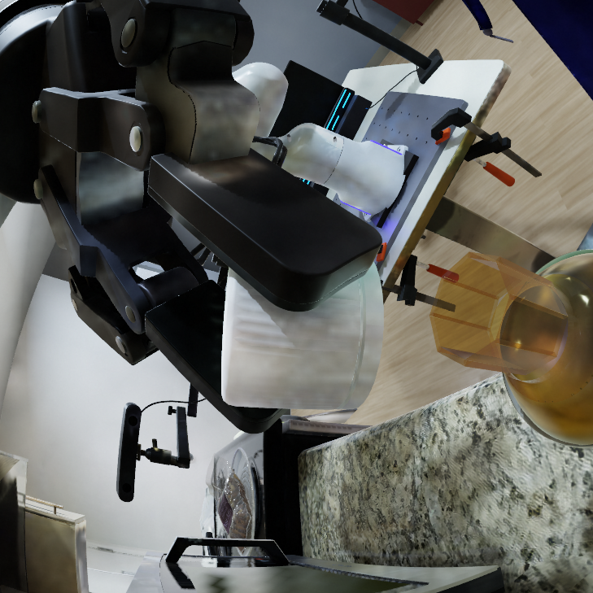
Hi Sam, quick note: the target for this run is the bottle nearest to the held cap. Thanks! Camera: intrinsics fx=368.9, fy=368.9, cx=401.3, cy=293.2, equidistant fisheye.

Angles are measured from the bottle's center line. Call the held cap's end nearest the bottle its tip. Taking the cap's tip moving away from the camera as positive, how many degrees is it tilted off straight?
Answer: -5°
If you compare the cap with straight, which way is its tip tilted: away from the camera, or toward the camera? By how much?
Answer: Toward the camera, 5 degrees
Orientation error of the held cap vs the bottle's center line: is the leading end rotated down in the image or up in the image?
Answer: up
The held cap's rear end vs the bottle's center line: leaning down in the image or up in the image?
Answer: down
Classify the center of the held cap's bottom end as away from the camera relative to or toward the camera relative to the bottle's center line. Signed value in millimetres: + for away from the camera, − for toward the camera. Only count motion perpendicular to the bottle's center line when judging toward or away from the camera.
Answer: 5.0
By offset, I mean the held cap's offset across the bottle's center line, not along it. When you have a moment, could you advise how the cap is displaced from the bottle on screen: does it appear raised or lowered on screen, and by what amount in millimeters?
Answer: Lowered, 10.7 mm
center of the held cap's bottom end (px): [350, 329]
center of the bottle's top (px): [467, 306]
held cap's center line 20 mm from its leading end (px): [249, 322]
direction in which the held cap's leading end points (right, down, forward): [0.88, 0.10, 0.46]
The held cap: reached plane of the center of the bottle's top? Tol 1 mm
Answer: no
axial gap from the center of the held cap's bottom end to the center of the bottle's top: 24.2 mm
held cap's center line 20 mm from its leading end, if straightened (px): [253, 307]
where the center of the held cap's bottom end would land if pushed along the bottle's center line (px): [442, 348]
